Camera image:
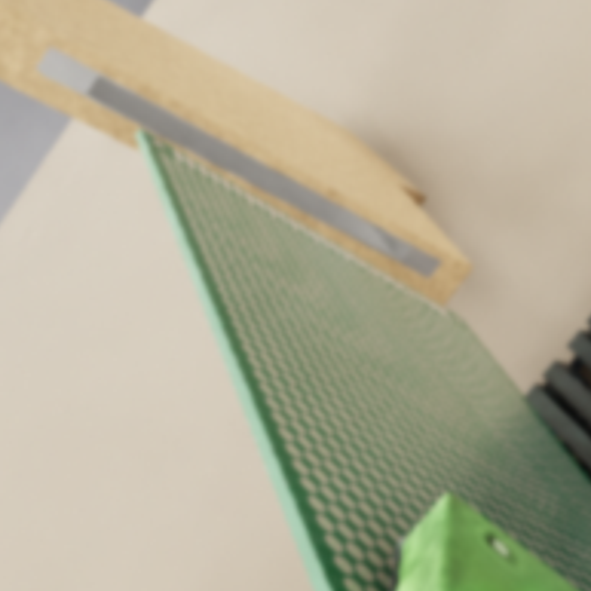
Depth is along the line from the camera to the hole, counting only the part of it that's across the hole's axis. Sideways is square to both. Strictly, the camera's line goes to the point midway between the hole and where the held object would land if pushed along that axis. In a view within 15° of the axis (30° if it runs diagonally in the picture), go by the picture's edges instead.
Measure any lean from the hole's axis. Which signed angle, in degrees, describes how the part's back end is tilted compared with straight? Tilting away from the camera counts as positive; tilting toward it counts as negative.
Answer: -3.7°
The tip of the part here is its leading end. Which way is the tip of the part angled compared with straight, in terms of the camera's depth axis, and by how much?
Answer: Away from the camera, 3.7°
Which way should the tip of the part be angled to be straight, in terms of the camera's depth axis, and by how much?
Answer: Toward the camera, 3.7°
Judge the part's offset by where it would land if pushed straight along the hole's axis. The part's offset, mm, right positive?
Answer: 1.5 mm
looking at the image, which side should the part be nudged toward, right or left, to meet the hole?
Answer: left
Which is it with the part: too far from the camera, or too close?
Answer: Too far from the camera, 1.6 mm.
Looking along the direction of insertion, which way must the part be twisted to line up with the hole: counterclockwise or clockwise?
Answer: counterclockwise
